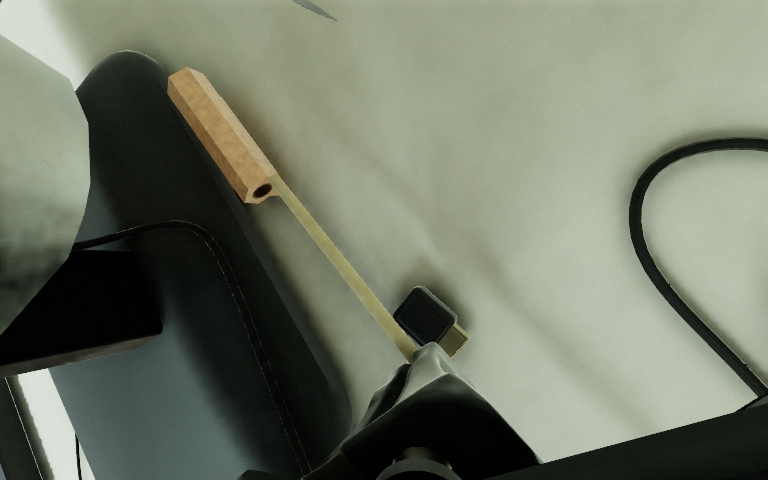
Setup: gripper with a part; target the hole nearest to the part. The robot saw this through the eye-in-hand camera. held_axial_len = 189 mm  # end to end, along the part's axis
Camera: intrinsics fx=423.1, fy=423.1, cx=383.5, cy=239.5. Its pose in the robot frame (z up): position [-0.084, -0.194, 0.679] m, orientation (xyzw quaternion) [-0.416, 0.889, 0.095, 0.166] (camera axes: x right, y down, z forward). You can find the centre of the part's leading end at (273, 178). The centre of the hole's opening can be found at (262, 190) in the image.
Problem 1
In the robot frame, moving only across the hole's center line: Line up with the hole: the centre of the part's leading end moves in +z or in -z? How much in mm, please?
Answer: 1.6 mm -z

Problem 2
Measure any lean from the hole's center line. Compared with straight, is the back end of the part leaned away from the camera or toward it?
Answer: Toward the camera

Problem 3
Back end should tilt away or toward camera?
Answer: away

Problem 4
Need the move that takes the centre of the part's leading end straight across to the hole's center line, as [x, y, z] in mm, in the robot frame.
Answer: [0.0, 7.8, -1.6]

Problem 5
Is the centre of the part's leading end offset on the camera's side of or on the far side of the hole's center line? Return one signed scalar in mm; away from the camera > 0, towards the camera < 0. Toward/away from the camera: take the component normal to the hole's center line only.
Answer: -4.9

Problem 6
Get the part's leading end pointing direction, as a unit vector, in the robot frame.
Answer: [0.99, 0.07, -0.08]
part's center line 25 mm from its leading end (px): (310, 225)
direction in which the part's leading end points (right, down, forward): [-0.62, -0.73, 0.31]

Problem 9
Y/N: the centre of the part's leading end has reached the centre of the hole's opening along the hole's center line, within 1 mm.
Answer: yes
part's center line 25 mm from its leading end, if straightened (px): (310, 228)
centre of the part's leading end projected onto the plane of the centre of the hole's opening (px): (272, 176)
